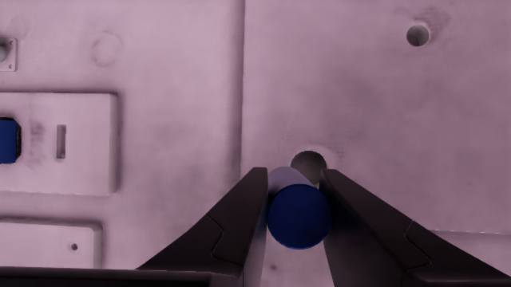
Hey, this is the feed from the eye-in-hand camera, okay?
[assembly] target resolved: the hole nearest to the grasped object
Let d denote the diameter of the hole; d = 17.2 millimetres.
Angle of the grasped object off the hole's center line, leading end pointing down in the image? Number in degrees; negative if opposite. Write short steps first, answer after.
Leading end at [284, 187]
50 mm back along its center line: [299, 217]
If it were straight, that would be at [274, 212]
The difference has a component of 4.5 px down in the image
At about 4.16 px/mm, that's 4.5 / 4.16 = 1.1 mm
Its tail end leans asin(1.1 / 50) = 1° that way, so its leading end points up in the image
=> -1

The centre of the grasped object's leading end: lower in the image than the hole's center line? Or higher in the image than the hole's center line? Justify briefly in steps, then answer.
Leading end at [284, 187], hole at [308, 169]
Gap along the axis ≈ 28.6 mm
Pushed straight in, it lands at [287, 180]
Its miss has a component of 10.6 px down in the image
Scale that way ≈ 2.26 px/mm
Offset = 10.6 / 2.26 = 4.7 mm
=> Lower
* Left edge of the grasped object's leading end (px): [263, 187]
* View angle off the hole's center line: 4 degrees
